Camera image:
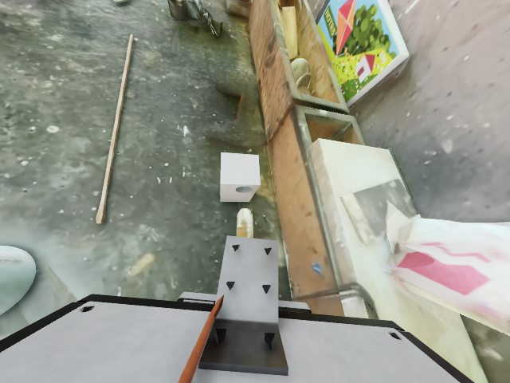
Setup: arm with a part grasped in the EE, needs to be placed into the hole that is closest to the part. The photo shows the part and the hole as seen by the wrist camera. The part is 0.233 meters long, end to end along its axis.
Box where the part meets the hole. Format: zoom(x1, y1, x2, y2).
zoom(200, 170, 300, 270)
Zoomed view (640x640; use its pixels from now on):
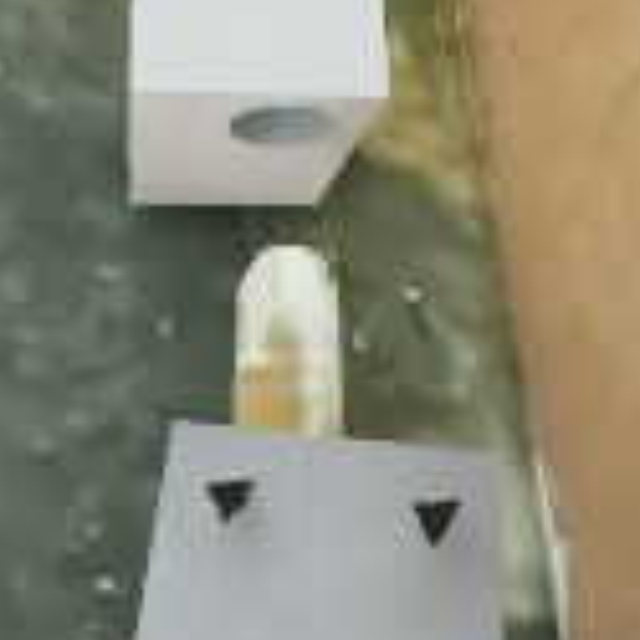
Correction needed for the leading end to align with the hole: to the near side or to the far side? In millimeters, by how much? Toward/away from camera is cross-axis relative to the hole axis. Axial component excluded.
Hard to tell from this view: somewhere between 5.0 mm to the near side and 9.0 mm to the far side. I'd look again from closer, or from another side.
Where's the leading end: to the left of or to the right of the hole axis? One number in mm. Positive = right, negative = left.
0.0
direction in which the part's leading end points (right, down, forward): [-0.02, -0.95, 0.31]
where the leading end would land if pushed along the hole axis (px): (284, 121)
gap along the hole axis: 26.0 mm
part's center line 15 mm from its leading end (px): (288, 333)
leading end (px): (288, 252)
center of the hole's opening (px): (284, 127)
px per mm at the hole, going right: 5.0
